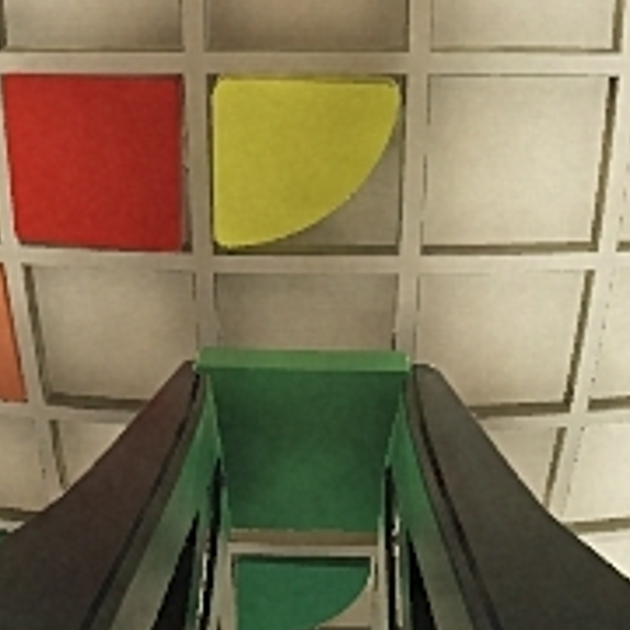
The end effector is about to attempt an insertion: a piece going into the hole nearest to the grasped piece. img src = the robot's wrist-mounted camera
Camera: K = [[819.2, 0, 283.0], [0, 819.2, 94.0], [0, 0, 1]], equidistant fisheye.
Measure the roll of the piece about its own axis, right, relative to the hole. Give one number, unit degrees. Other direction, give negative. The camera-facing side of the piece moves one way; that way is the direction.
1

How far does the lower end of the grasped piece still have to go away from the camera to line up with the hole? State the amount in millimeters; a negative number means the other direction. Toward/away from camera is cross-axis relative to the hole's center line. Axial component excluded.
2.4

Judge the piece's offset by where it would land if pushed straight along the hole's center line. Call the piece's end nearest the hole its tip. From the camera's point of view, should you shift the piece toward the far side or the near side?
The far side

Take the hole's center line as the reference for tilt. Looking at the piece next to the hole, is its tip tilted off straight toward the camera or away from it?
Its tip is tilted off away from the camera.

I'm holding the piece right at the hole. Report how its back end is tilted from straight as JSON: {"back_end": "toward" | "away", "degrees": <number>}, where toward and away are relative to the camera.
{"back_end": "toward", "degrees": 4}

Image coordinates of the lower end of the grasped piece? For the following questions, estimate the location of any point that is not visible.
[300, 433]

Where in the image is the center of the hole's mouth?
[305, 351]

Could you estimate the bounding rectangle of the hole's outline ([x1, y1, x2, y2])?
[214, 272, 398, 419]

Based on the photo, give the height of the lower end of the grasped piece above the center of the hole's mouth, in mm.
23.0 mm

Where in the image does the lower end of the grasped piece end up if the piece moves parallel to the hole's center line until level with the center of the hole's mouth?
[305, 337]
